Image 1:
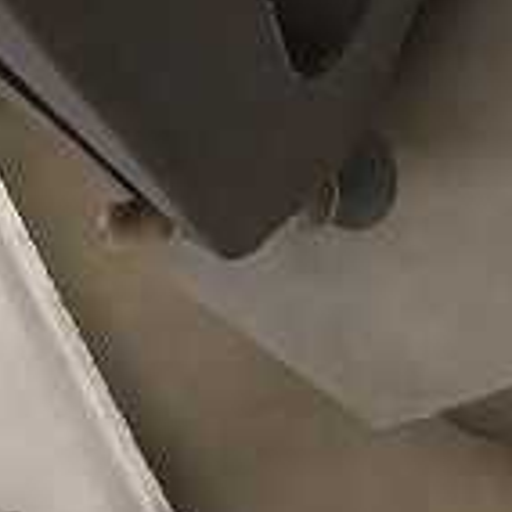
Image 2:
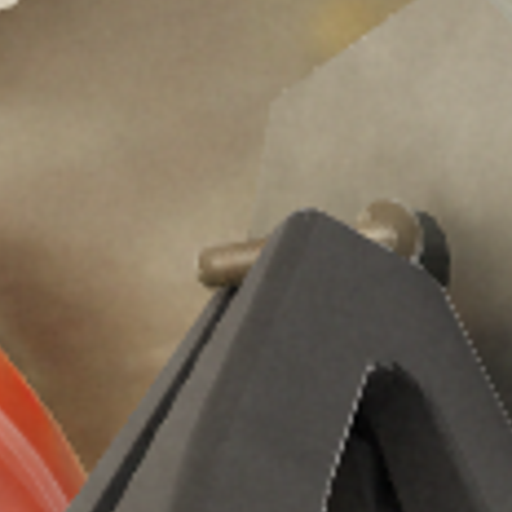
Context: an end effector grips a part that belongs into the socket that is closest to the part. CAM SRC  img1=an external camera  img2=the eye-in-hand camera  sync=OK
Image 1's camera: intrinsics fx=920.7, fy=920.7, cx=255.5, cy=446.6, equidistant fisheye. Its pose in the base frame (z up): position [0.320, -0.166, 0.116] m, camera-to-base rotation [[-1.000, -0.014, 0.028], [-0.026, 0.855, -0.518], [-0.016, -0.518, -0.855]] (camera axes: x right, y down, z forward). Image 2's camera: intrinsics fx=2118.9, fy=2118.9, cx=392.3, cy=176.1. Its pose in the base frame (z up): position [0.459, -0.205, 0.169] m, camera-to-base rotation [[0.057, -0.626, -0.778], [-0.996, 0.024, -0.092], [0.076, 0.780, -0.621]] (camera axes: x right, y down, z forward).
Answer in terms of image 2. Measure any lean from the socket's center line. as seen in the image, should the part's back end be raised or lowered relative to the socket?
it should be raised.

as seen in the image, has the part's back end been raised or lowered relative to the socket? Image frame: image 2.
it's been lowered.

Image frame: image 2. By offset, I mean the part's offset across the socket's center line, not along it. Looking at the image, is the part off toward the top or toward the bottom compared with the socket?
It's off toward the top of the image.

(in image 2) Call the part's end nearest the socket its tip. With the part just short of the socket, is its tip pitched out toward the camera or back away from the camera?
Back away from the camera

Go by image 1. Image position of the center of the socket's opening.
[339, 170]

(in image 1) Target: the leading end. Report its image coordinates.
[309, 193]

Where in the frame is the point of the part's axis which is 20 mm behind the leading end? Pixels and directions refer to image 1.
[152, 220]

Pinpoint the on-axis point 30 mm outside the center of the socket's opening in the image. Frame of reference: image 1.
[78, 348]

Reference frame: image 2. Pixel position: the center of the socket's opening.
[406, 272]

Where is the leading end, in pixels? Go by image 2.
[398, 235]

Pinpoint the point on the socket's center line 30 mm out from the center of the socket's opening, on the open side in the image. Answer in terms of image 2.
[108, 226]

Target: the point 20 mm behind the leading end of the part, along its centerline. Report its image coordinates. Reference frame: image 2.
[239, 263]

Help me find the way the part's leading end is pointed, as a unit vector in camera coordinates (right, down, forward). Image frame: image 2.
[0.60, -0.08, 0.79]

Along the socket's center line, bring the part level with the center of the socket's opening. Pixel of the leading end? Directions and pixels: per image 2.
[410, 237]

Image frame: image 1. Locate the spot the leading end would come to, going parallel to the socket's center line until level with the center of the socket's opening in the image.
[318, 188]
